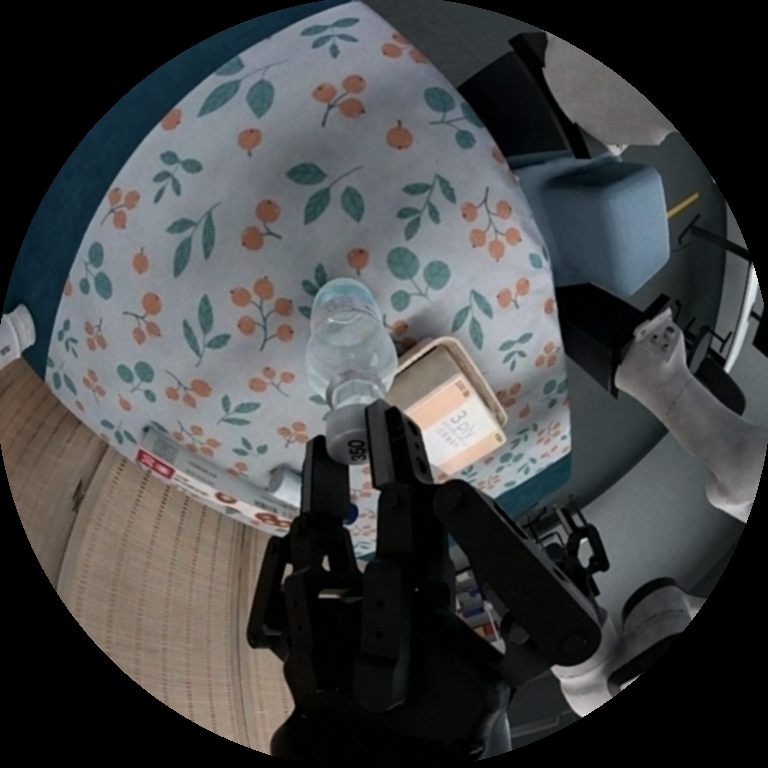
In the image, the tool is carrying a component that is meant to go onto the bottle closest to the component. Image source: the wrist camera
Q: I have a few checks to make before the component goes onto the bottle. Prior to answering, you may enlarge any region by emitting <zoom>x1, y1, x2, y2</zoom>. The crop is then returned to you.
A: <zoom>300, 360, 400, 460</zoom>
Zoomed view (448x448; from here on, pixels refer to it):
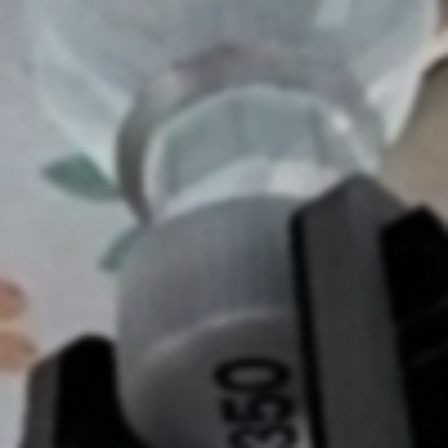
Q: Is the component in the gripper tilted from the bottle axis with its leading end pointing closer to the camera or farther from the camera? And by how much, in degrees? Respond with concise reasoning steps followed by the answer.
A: If it were straight, the component would be seen about 45° from end-on
It's seen about 53° from end-on
Its rear end leans 53 - 45 = 8° farther from the camera, so its leading end points closer to the camera
Final answer: Closer, 8°
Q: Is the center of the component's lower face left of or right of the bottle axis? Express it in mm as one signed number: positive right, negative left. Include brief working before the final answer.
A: Leading end at (255,287), bottle at (265,242)
Gap along the axis ≈ 6.4 mm
Pushed straight on, it lands at (249,246)
Its miss has a component of 16.2 px left
Scale that way ≈ 9.18 px/mm
Offset = 16.2 / 9.18 = 1.8 mm
Final answer: -1.8
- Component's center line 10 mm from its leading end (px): (266,366)
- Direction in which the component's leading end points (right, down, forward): [-0.17, -0.69, 0.70]
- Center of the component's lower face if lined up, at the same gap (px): (271,283)
